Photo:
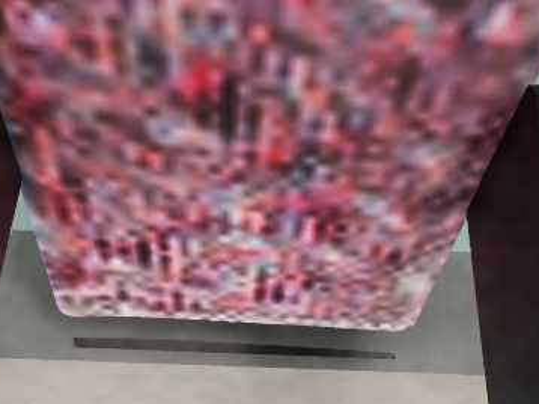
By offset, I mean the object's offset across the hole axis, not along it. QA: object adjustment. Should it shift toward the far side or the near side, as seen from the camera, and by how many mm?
Far side, 2.8 mm
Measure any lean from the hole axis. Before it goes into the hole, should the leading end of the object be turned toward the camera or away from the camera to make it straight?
toward
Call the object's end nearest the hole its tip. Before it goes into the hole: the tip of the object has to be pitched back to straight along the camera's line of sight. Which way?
Toward the lens
